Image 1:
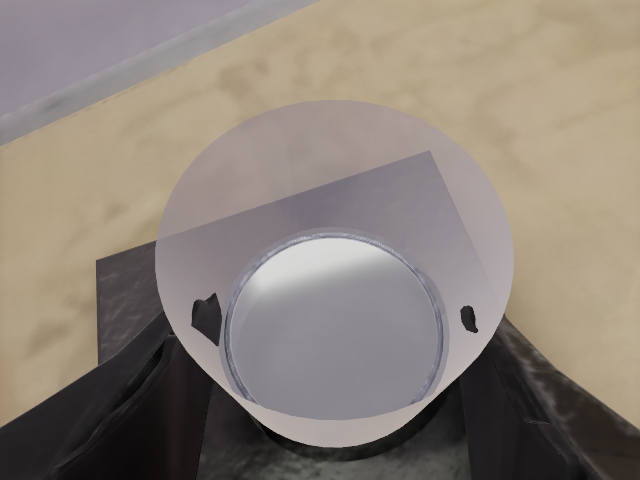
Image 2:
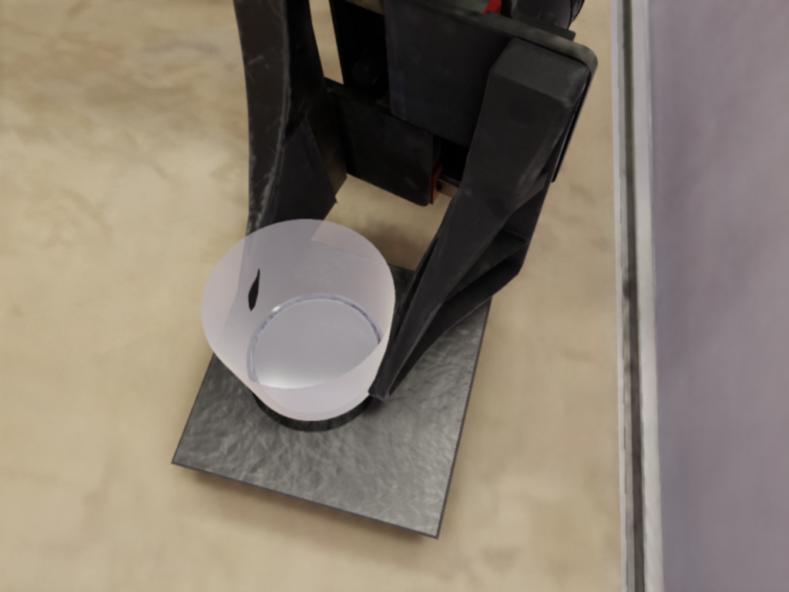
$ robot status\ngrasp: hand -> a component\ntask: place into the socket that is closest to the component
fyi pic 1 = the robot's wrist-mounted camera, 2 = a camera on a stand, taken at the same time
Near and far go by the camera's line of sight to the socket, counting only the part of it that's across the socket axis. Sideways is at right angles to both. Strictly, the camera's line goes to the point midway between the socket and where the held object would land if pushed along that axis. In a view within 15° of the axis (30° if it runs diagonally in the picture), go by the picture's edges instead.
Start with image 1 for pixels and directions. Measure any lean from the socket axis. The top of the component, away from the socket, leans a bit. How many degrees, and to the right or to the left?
8° to the right
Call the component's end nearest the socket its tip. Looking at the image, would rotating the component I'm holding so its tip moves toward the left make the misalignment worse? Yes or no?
Yes
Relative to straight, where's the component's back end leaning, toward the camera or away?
It's leaning toward the camera.
